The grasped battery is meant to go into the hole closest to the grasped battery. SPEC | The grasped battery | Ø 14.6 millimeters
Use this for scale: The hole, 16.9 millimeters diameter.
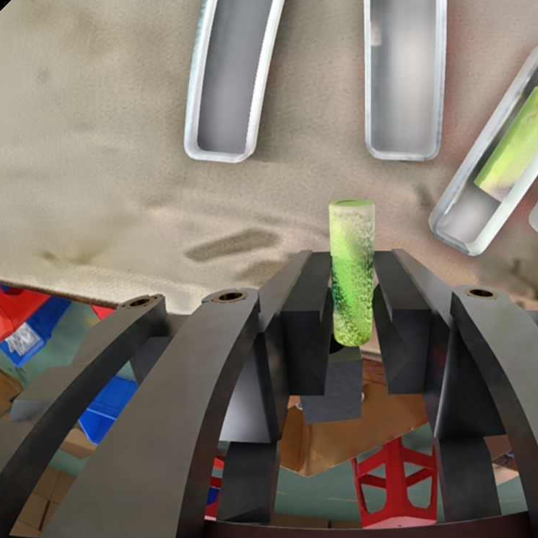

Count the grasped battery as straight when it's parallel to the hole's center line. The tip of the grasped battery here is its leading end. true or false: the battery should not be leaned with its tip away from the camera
false
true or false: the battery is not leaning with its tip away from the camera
true
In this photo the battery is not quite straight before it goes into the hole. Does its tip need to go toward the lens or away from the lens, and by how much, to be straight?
Away from the lens, 8°
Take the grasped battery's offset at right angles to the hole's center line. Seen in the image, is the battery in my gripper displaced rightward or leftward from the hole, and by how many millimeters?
Rightward, 11 mm
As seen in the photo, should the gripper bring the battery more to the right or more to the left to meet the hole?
It should bring it more to the left.
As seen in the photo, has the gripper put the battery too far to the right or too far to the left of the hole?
It has put it too far to the right.
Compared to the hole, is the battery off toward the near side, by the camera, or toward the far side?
Toward the near side, 6 mm.
